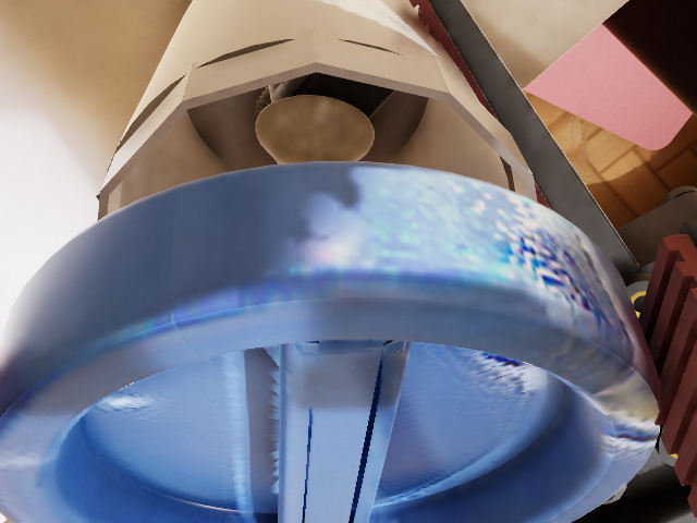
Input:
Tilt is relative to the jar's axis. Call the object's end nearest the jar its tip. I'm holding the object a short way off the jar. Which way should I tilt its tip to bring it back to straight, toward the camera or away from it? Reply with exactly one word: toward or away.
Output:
away
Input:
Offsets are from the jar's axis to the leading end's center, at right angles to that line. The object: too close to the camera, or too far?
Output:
Too close
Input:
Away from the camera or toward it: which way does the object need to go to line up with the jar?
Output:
away
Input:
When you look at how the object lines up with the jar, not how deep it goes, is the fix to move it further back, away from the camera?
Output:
Yes
